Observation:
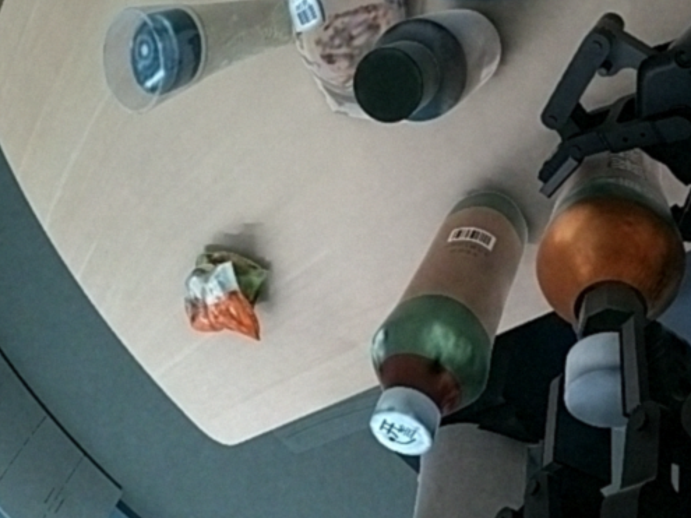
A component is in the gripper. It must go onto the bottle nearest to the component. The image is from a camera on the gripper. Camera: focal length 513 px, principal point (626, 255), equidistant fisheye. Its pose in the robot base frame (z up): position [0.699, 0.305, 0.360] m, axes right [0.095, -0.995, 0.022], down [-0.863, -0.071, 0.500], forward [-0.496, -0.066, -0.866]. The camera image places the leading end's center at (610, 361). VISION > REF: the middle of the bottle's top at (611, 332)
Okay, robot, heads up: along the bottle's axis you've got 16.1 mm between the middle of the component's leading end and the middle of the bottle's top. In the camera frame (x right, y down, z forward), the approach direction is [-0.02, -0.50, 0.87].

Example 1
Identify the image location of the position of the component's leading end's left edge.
(566, 362)
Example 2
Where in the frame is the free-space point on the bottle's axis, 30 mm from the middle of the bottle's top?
(611, 391)
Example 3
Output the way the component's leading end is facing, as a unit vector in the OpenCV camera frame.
[-0.05, -0.59, 0.81]
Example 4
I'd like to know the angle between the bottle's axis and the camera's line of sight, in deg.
39
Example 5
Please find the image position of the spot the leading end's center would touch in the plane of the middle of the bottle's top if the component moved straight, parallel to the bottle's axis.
(610, 331)
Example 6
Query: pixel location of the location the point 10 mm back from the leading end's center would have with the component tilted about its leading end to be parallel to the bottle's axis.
(610, 382)
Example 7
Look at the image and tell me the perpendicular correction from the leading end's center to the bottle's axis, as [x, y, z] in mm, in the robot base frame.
[-0.1, -0.2, 0.0]
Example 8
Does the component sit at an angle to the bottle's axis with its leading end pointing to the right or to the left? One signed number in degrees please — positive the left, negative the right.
2
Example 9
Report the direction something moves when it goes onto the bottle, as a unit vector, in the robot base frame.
[0.00, 0.00, -1.00]
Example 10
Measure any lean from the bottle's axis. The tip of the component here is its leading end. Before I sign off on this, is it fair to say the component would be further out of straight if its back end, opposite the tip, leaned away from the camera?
Yes
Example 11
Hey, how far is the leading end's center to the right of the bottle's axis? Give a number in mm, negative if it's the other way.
-0.2
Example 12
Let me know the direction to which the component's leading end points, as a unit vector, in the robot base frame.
[0.10, 0.03, -0.99]
